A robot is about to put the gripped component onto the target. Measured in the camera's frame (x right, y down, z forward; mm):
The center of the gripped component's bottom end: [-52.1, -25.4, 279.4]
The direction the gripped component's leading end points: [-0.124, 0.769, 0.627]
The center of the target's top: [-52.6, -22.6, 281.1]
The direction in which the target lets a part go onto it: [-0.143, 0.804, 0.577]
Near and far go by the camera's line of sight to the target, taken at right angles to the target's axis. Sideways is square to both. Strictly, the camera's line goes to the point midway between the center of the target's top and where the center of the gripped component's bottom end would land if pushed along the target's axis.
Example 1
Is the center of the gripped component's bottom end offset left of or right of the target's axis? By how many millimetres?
Right, 0.1 mm
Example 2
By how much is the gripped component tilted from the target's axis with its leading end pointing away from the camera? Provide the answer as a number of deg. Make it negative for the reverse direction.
3
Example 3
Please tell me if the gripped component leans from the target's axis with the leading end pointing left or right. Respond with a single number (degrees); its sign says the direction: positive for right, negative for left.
2
